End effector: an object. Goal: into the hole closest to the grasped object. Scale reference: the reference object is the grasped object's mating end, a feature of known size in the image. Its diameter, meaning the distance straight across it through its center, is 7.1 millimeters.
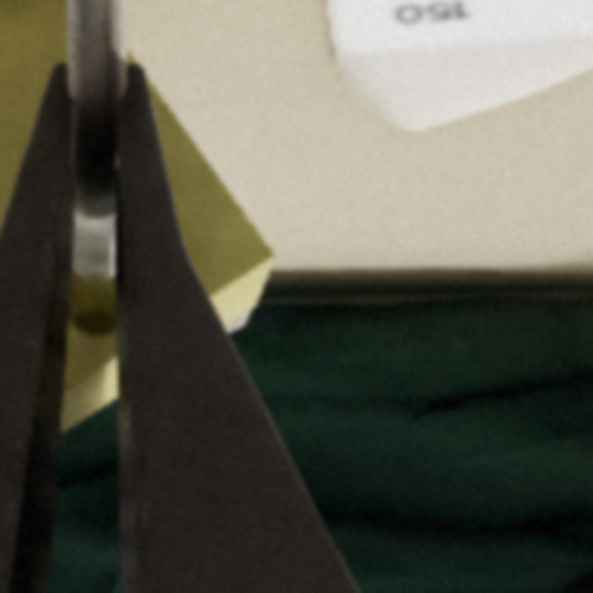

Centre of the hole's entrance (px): (97,302)
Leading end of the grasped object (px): (96,261)
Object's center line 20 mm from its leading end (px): (96,171)
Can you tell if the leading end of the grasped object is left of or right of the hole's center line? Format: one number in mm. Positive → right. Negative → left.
-0.4
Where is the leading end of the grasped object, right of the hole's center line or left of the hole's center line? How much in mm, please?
0.4 mm left
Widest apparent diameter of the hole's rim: 66 px
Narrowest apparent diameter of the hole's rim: 62 px
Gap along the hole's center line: 21.9 mm
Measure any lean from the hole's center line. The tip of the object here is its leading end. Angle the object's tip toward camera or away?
away
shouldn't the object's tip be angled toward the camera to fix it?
no
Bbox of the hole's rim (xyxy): [65, 272, 128, 334]
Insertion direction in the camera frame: [-0.08, 0.52, 0.85]
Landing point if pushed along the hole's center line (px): (94,306)
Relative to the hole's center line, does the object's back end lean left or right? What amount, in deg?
1° left
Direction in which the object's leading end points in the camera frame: [-0.06, 0.74, 0.67]
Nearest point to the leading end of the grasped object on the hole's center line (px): (98,256)
